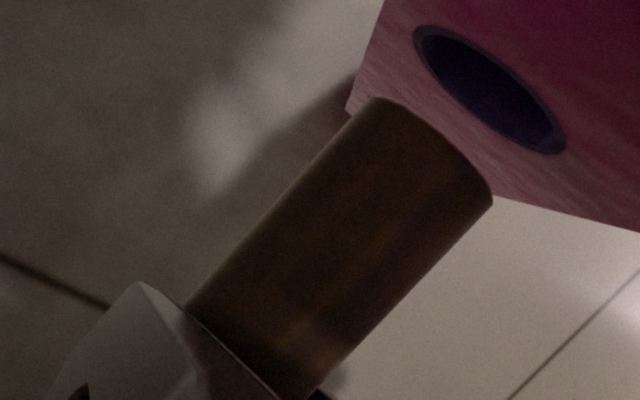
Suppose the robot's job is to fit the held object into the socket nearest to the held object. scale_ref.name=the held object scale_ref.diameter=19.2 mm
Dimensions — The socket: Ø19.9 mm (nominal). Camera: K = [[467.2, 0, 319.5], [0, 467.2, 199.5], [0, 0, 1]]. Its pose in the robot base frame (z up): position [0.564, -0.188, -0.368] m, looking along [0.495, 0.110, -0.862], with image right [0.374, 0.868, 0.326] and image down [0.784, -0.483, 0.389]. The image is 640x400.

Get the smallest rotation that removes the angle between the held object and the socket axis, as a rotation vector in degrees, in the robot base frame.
[0, 0, 1]
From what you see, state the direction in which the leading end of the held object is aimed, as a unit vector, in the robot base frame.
[-0.36, 0.93, 0.00]
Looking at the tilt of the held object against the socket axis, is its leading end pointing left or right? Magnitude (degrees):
right, 1 degree
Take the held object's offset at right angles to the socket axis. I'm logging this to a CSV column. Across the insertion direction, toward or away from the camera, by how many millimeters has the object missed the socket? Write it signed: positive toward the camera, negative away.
3
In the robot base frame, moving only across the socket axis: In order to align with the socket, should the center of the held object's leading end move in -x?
no
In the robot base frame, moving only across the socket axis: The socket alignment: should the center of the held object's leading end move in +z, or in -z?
-z
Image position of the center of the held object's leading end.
[434, 145]
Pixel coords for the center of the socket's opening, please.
[483, 92]
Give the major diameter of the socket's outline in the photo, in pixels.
165 px
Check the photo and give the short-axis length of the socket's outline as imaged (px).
52 px
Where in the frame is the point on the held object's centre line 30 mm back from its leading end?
[267, 325]
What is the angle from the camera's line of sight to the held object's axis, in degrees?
81 degrees
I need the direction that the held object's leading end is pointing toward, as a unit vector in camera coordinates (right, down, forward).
[0.67, -0.74, -0.08]
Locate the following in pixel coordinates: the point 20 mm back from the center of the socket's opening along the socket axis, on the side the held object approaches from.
[374, 213]
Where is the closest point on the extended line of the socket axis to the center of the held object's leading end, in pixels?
[432, 149]
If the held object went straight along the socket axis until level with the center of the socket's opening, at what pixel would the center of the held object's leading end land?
[486, 87]
